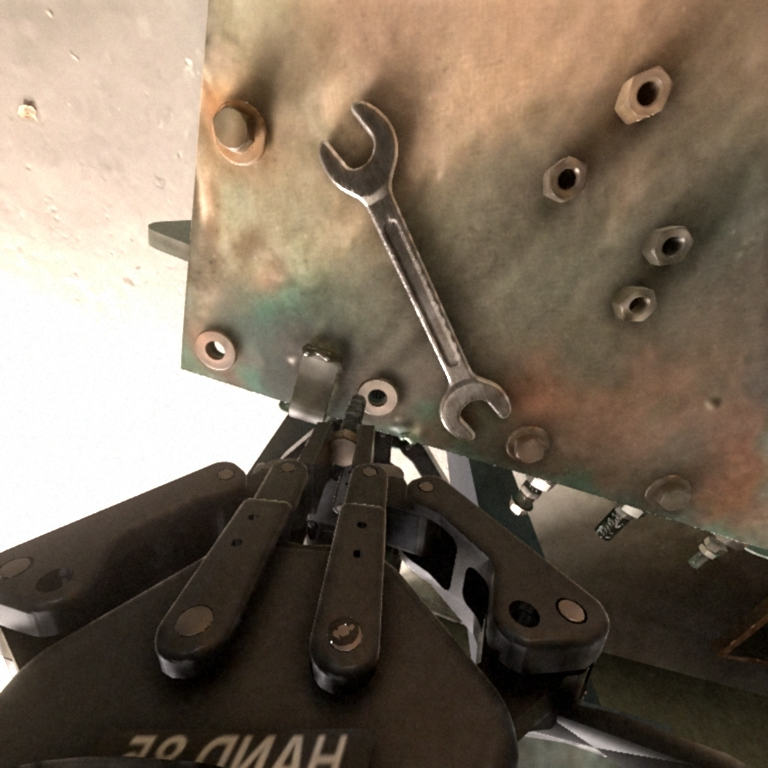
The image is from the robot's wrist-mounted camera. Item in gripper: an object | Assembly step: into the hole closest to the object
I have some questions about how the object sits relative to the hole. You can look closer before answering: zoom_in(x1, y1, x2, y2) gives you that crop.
zoom_in(320, 350, 420, 450)
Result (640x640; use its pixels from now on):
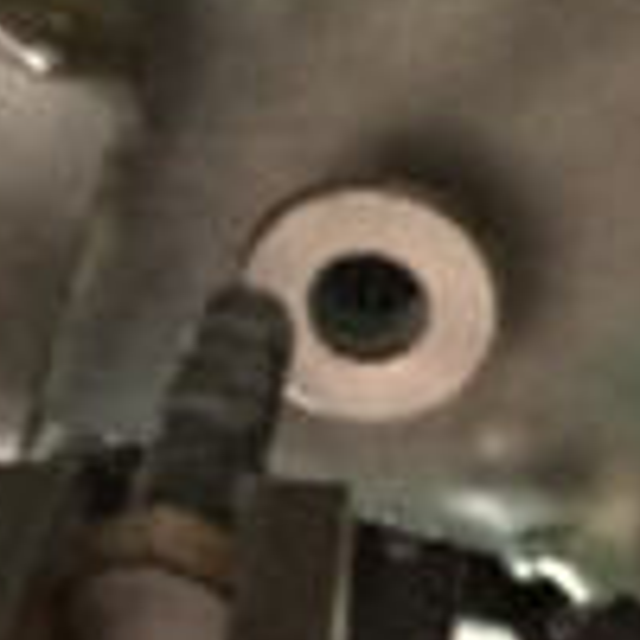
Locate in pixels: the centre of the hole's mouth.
(368, 308)
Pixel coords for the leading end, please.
(246, 327)
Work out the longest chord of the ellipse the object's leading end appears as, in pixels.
107 px
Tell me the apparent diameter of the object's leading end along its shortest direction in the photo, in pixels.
93 px
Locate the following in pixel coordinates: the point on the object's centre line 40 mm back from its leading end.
(164, 600)
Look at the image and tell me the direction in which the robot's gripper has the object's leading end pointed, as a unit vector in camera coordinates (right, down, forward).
[0.08, -0.43, 0.90]
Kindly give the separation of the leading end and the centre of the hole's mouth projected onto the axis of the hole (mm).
7.0 mm
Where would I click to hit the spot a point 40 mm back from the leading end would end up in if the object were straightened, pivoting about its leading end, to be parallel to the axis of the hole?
(157, 590)
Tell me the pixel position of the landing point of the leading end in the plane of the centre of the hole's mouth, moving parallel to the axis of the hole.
(258, 291)
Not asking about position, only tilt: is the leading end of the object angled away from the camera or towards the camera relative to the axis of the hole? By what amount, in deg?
Towards, 0.9 degrees
